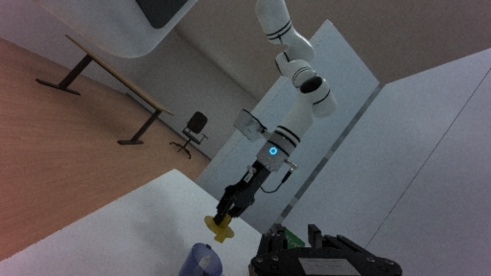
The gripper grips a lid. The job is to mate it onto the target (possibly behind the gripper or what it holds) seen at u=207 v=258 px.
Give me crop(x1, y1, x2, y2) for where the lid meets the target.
crop(150, 176, 250, 276)
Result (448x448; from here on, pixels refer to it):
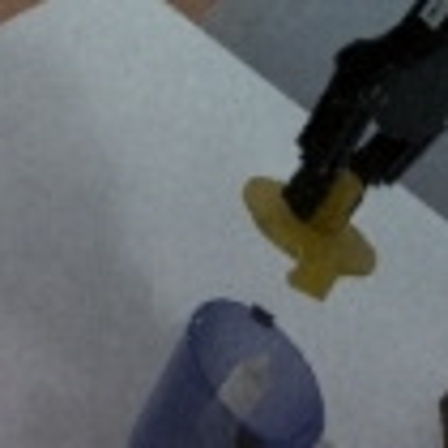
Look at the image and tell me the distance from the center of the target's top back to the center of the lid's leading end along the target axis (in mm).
28.5 mm
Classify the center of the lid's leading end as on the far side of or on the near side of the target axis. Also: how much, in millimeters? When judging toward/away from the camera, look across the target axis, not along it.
Can't tell exactly from this view: somewhere between 33.0 mm to the far side and 46.0 mm to the far side. A closer look or another angle would help.
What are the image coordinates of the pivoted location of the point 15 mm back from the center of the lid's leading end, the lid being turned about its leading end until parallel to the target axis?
[319, 218]
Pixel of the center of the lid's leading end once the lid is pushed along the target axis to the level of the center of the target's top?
[257, 298]
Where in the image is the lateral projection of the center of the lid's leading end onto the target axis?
[304, 308]
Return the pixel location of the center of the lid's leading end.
[297, 246]
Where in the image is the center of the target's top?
[258, 368]
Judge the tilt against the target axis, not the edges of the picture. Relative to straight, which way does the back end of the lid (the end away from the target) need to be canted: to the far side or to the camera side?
Camera side
